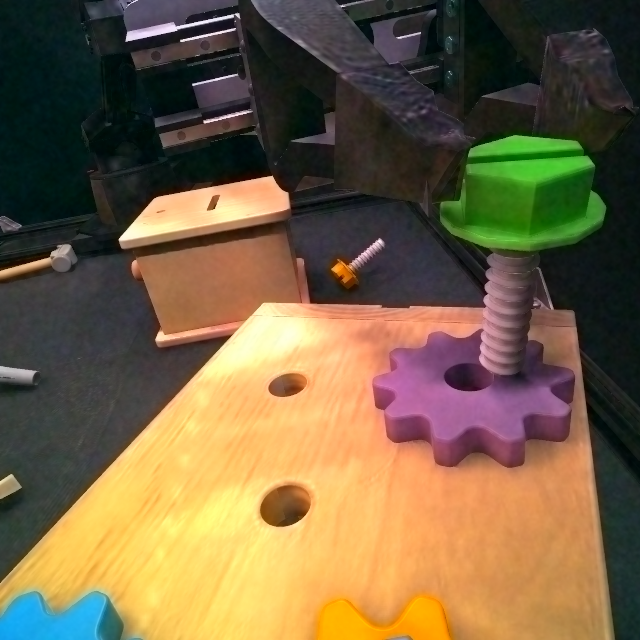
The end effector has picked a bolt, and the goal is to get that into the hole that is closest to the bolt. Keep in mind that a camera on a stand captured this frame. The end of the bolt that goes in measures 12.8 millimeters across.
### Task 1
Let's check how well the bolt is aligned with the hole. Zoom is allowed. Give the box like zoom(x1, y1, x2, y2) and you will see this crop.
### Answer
zoom(360, 170, 620, 430)
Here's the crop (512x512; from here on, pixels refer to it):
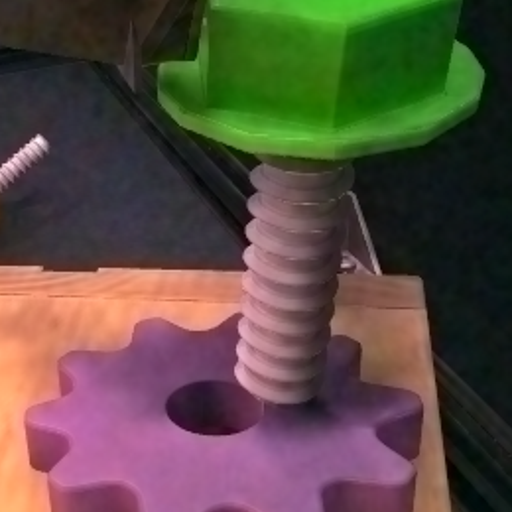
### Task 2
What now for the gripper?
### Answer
Swing the bolt's tail end 4° to the left and 8° away from the viewer, pivoting on its bottom. Move the bolt 8.1 mm to the left and 3.9 mm toward the viewer. Then guide it straight in.
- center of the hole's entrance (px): [214, 406]
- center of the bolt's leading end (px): [274, 383]
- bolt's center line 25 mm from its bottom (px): [290, 239]
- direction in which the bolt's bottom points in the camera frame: [0.13, 0.79, 0.60]
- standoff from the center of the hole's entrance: 1.4 mm
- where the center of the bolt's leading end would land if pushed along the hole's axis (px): [274, 391]
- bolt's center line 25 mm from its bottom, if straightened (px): [275, 225]
